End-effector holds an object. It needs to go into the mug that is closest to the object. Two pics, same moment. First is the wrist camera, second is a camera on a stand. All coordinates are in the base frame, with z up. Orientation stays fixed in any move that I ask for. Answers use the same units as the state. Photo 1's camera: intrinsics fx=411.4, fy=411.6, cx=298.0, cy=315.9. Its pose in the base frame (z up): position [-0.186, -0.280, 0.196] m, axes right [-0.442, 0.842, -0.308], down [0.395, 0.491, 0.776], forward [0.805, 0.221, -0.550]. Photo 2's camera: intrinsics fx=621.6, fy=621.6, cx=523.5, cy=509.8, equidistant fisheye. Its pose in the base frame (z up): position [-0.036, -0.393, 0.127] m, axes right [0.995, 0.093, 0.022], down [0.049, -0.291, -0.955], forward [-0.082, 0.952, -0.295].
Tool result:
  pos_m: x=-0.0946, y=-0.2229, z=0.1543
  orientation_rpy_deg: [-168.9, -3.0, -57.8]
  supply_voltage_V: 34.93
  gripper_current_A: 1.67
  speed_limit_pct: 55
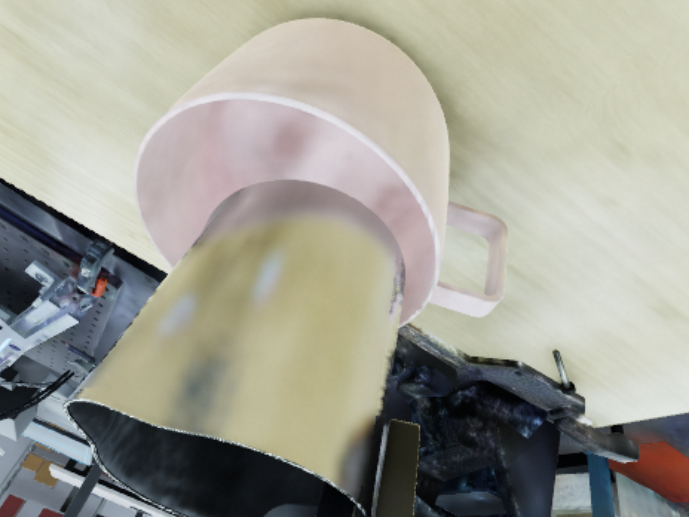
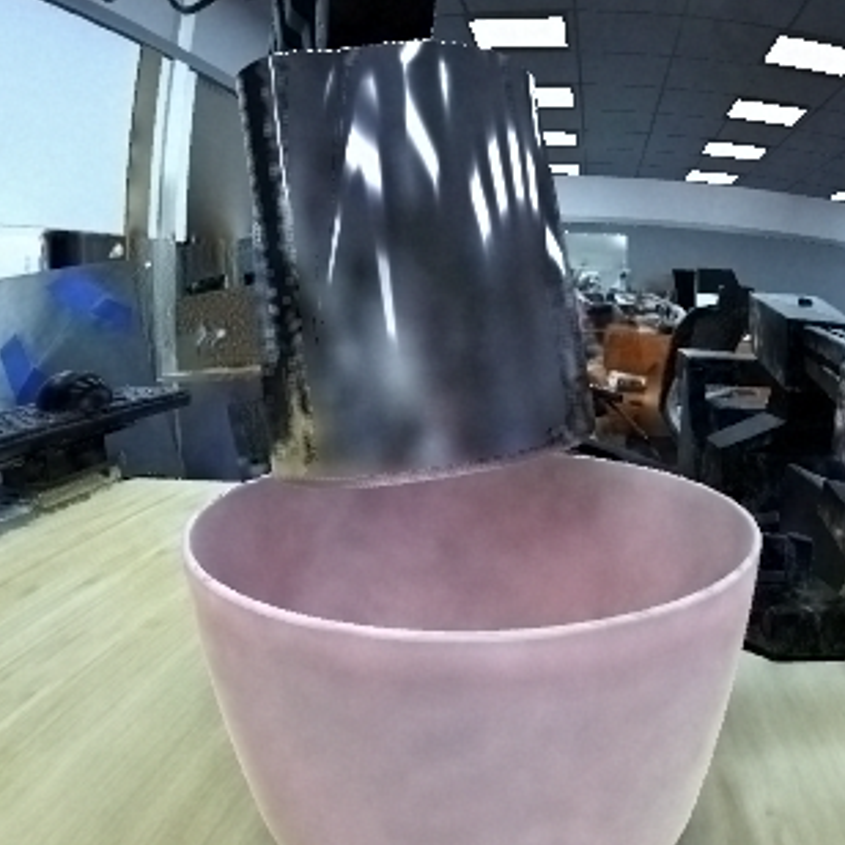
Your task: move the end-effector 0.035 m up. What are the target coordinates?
x=-0.0946, y=-0.2229, z=0.1893
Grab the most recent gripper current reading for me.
1.67 A
